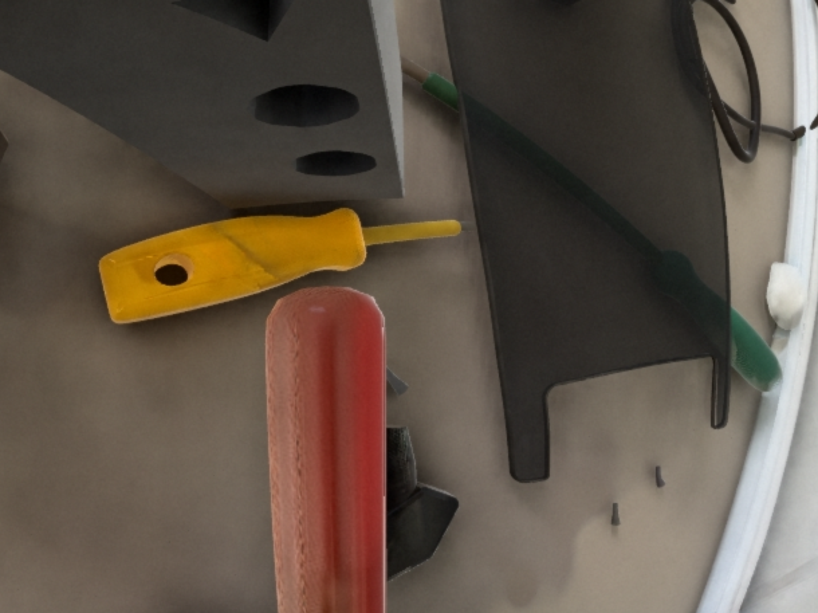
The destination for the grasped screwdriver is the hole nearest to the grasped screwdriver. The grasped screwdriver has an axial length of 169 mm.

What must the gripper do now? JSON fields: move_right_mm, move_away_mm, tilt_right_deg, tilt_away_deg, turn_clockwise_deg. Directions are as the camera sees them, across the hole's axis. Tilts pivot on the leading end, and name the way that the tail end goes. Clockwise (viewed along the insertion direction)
{"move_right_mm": -3.4, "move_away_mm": 10.6, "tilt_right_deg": 0, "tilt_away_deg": 0, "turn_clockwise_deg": 0}
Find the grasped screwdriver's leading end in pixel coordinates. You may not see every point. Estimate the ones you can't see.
(325, 286)
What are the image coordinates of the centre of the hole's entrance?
(304, 107)
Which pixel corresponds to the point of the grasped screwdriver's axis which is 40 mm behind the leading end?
(331, 543)
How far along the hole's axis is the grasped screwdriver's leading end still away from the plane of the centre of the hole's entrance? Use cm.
3.41 cm
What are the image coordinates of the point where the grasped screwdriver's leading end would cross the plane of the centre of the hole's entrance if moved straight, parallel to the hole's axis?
(325, 81)
